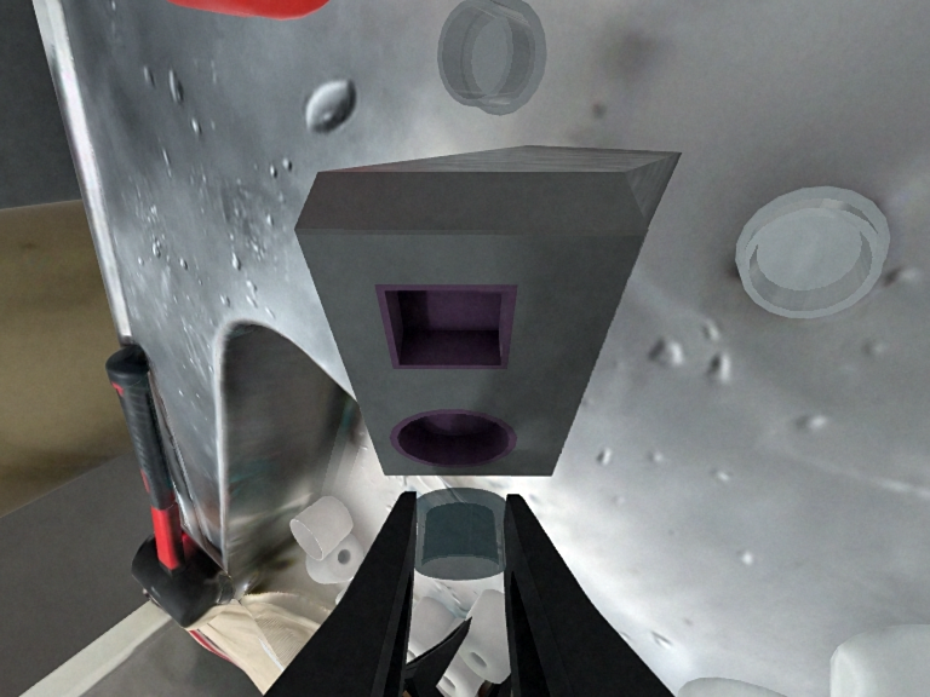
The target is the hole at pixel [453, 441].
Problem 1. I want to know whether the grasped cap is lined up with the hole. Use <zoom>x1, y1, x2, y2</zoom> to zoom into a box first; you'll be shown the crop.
<zoom>360, 370, 600, 610</zoom>
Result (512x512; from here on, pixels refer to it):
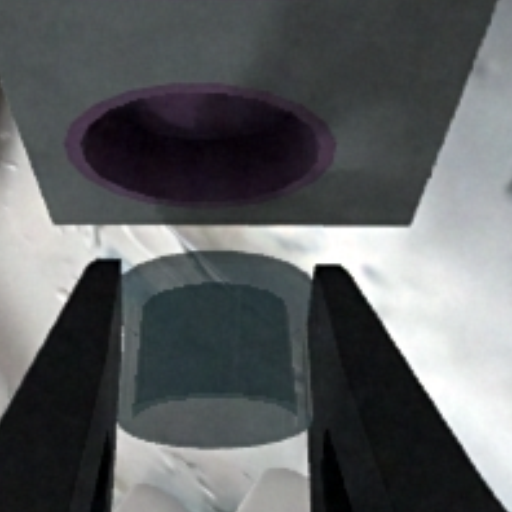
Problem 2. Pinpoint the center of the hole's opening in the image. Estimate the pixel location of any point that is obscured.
[200, 152]
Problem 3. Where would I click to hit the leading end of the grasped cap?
[215, 293]
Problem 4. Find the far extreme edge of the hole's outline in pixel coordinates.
[200, 202]
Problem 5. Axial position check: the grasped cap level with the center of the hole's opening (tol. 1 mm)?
No
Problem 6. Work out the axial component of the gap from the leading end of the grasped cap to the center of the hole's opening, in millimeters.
8.7 mm
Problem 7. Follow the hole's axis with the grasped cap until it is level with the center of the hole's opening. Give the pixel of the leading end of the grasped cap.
[216, 216]
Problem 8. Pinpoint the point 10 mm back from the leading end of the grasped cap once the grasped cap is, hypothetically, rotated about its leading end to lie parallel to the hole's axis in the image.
[213, 392]
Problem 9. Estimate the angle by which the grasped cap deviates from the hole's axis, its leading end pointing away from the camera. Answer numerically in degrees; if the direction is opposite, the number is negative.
2.9
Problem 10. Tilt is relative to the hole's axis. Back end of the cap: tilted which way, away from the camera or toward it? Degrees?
Toward the camera, 2.9°
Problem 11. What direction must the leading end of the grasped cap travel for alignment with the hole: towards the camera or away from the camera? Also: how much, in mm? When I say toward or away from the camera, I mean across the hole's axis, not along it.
Towards, 15.7 mm
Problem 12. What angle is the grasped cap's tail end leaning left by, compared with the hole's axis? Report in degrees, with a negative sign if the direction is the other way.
-0.7
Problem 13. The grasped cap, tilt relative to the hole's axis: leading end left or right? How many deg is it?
Left, 0.7 deg
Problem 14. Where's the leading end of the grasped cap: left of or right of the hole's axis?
Right
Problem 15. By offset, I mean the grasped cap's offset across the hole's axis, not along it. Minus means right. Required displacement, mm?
1.8 mm
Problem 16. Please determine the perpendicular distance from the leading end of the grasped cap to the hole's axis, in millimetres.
15.8 mm
